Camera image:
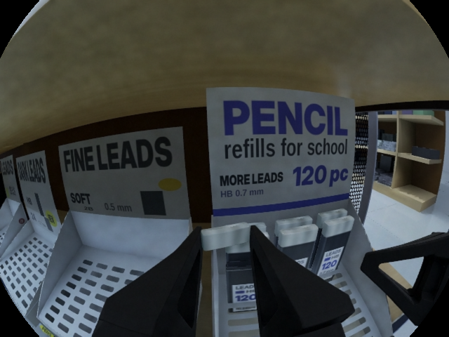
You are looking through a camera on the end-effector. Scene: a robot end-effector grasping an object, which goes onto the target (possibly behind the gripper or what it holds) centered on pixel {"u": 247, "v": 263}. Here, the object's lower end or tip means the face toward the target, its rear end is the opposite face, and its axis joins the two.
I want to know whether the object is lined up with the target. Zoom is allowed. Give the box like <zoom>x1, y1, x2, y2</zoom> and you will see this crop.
<zoom>160, 180, 290, 310</zoom>
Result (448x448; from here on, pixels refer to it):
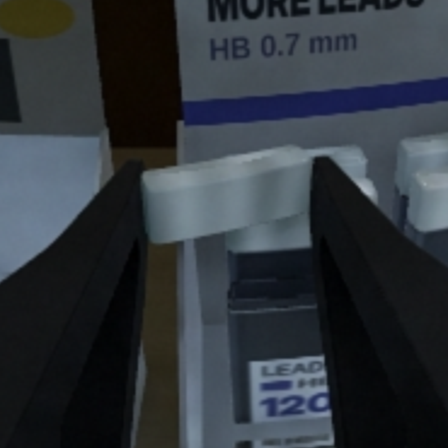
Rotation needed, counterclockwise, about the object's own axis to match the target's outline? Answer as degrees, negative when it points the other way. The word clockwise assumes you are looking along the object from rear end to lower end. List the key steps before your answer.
Across its lower end, its midline runs from [146, 235] to [304, 202]
Matched to the target, that would run from [145, 220] to [312, 215]
So it's rolled about 18° counterclockwise
So: -18
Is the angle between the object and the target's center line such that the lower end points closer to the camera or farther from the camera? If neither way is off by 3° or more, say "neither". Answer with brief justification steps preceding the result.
Lower end at [228, 219]
10 mm back along its center line: [227, 175]
If it were straight, that would be at [227, 177]
The difference has a component of 2.3 px farther from the camera
At about 2.93 px/mm, that's 2.3 / 2.93 = 0.8 mm
Its rear end leans asin(0.8 / 10) = 5° that way, so its lower end points closer to the camera
So: closer
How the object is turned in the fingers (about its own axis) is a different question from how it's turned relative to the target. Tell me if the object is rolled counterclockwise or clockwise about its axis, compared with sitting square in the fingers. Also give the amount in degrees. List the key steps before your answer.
Across its lower end, its midline runs from [146, 235] to [304, 202]
Square in the fingers, that would run from [145, 219] to [312, 216]
So it's rolled about 20° counterclockwise
So: 20° counterclockwise
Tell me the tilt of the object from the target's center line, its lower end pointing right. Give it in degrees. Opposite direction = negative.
0
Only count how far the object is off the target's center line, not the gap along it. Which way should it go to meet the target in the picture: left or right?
Right
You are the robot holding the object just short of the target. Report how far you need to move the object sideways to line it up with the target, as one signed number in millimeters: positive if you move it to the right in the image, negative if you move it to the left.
+14.5 mm
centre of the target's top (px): [302, 286]
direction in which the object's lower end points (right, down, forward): [0.02, 0.99, 0.14]
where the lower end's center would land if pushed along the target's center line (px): [231, 290]
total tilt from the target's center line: 4°
